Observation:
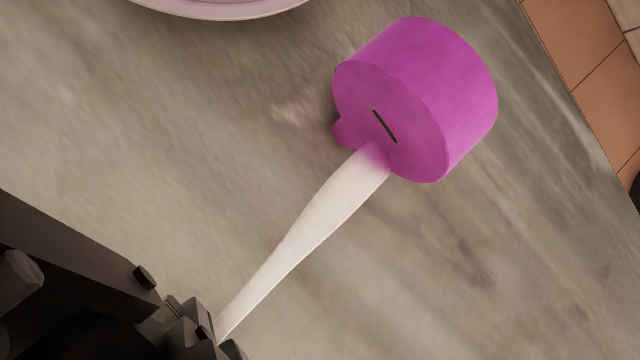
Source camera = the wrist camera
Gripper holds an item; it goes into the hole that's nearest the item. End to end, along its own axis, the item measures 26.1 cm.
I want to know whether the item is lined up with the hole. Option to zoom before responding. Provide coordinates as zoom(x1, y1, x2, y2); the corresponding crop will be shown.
zoom(260, 60, 450, 250)
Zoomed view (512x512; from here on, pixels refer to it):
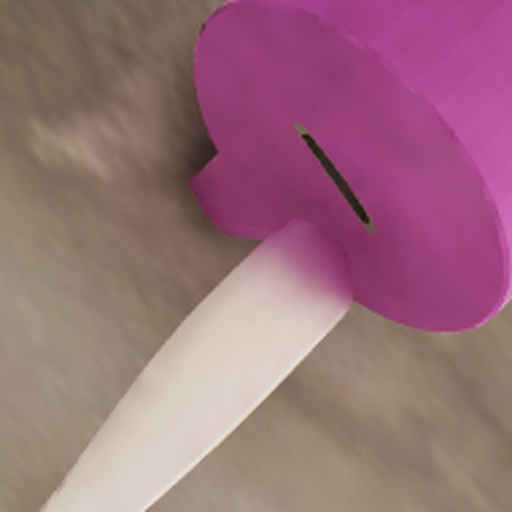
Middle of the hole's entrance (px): [337, 178]
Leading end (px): [337, 242]
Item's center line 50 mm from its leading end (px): [132, 465]
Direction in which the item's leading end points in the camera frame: [0.60, -0.61, 0.52]
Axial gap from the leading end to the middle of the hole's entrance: 7.3 mm
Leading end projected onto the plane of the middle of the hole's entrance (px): [369, 212]
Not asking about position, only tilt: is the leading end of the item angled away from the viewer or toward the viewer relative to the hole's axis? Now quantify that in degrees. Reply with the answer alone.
Away, 13.4°
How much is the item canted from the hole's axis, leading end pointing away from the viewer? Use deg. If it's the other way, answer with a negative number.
13.4
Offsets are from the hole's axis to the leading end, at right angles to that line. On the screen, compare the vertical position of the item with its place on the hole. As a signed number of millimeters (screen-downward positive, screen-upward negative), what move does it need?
-7.1 mm
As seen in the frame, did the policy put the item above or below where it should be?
Below
